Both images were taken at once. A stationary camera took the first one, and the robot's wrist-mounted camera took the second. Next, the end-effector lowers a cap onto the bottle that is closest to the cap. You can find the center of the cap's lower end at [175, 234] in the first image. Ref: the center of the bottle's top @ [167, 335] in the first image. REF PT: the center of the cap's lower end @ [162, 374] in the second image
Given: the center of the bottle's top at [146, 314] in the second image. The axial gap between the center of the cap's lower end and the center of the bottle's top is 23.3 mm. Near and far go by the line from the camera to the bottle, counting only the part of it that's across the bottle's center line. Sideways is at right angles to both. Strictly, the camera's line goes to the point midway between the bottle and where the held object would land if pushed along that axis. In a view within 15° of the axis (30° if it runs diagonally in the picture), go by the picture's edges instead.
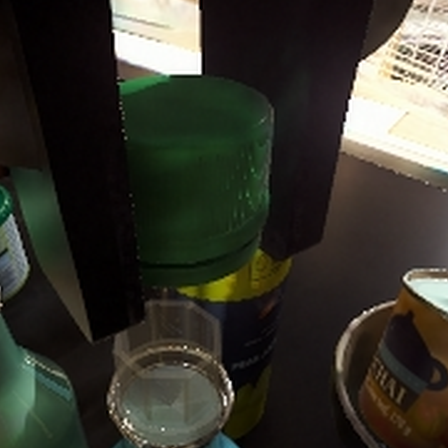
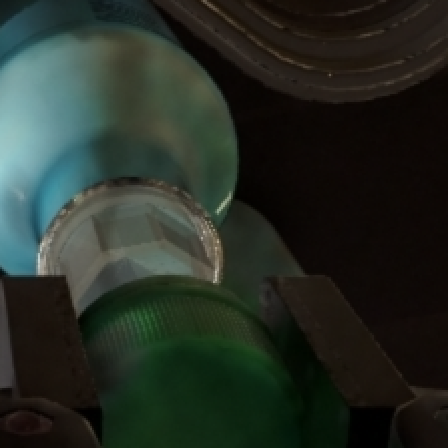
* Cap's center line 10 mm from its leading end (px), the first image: [173, 172]
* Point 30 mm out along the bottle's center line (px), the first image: [159, 190]
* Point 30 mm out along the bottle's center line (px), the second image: [181, 414]
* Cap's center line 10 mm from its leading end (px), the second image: [176, 412]
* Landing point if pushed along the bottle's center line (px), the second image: [136, 301]
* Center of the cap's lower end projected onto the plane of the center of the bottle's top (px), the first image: [178, 339]
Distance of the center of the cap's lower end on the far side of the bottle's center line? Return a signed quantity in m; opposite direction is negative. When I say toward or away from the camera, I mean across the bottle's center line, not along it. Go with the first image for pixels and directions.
-0.0010
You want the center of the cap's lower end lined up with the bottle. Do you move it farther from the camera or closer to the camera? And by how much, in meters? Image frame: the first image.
0.0010 m farther
